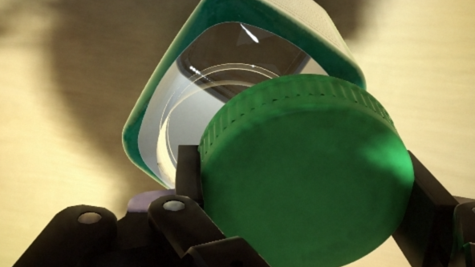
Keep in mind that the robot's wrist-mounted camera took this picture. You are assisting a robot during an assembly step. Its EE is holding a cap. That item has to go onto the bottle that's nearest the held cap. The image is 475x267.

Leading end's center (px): (295, 163)
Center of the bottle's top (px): (233, 139)
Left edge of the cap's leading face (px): (196, 165)
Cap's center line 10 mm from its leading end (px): (300, 183)
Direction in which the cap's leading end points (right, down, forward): [0.04, -0.53, 0.85]
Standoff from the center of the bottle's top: 34.4 mm
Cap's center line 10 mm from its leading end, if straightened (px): (296, 178)
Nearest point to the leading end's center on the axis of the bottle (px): (226, 180)

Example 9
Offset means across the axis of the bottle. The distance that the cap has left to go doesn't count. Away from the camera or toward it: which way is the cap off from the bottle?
toward

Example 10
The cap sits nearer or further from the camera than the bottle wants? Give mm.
Nearer, 6.7 mm.

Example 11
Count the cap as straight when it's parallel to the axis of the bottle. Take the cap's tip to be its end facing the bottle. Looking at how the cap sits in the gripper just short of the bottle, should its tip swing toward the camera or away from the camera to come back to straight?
Its tip should swing 10° away from the camera.

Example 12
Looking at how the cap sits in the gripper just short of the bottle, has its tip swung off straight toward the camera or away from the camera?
Its tip has swung 10° toward the camera.

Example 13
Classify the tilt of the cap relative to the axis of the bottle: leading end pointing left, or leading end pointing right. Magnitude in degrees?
7° left

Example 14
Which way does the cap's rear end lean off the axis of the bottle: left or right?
Right

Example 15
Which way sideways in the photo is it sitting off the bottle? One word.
right

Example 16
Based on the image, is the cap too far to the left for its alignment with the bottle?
No
